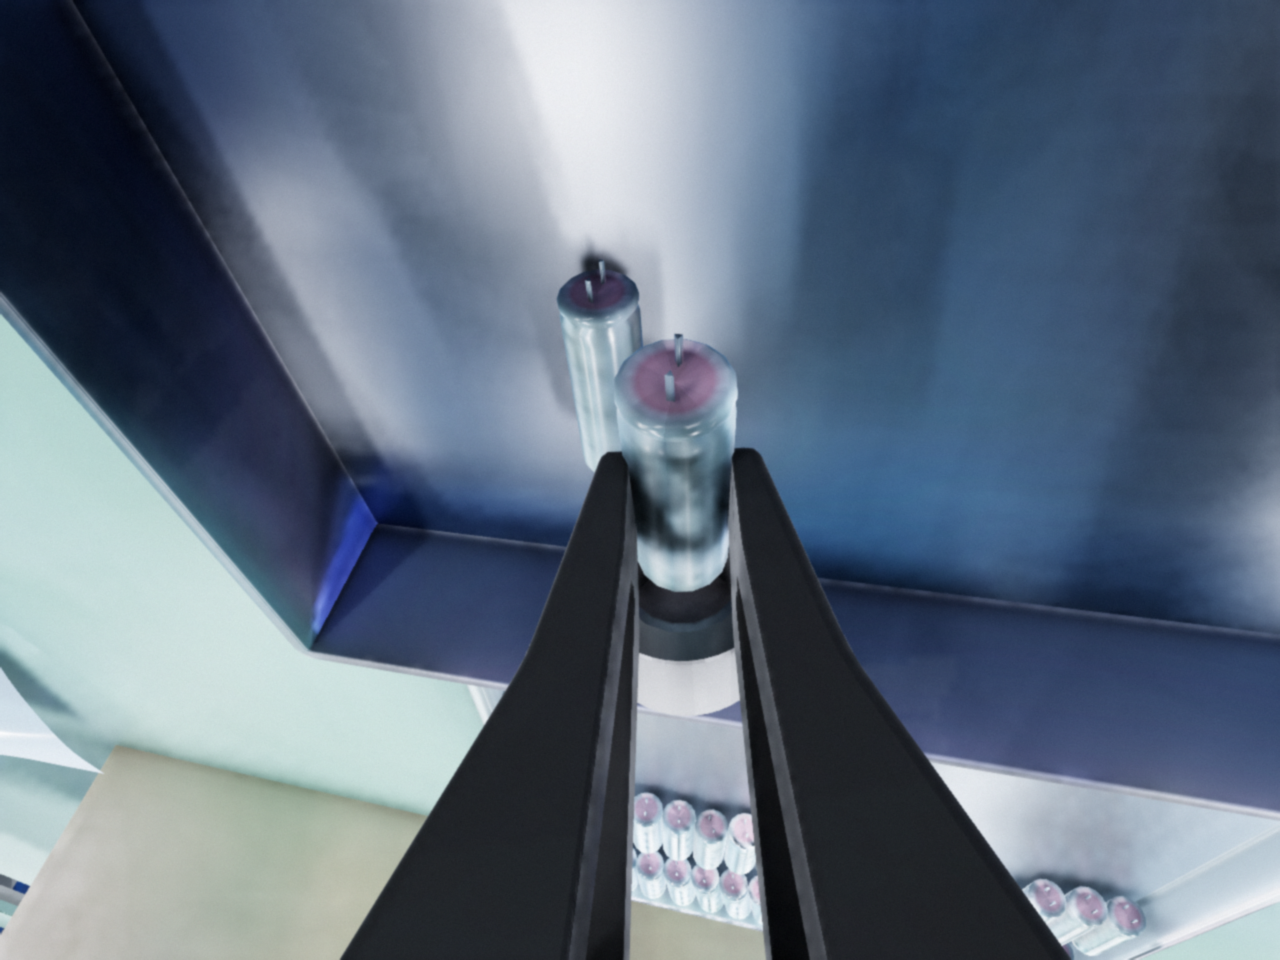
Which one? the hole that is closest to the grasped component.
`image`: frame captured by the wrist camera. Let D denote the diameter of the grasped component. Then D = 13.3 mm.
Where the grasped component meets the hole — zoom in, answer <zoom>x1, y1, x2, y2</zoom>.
<zoom>560, 280, 980, 700</zoom>
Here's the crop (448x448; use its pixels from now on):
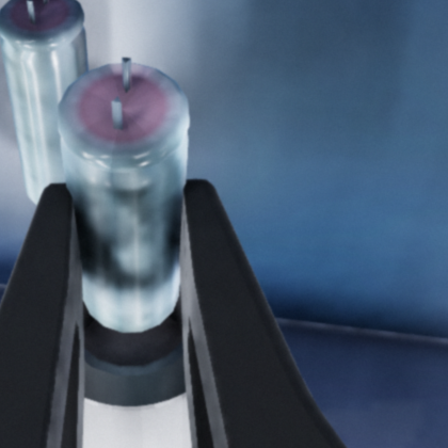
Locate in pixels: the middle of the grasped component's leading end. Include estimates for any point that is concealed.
(130, 291)
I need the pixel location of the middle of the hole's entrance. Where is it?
(130, 314)
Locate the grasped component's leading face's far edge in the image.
(127, 249)
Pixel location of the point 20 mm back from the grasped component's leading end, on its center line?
(127, 214)
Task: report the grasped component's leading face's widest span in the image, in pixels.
97
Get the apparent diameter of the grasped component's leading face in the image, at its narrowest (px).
85
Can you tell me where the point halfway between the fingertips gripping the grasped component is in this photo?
(128, 208)
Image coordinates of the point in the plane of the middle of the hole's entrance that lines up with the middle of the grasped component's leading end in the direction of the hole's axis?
(131, 301)
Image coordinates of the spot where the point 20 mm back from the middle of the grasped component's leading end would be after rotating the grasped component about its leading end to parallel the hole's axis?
(123, 198)
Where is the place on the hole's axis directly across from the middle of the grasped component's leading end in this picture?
(129, 304)
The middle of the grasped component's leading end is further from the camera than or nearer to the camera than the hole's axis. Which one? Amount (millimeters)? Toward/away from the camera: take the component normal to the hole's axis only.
2.1 mm further
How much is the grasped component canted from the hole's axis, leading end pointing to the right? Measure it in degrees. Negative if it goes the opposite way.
-1
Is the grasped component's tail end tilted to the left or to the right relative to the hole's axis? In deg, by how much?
1 degree right
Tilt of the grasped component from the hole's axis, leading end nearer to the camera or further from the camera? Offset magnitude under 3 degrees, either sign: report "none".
further
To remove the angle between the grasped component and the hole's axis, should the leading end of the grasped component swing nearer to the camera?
yes
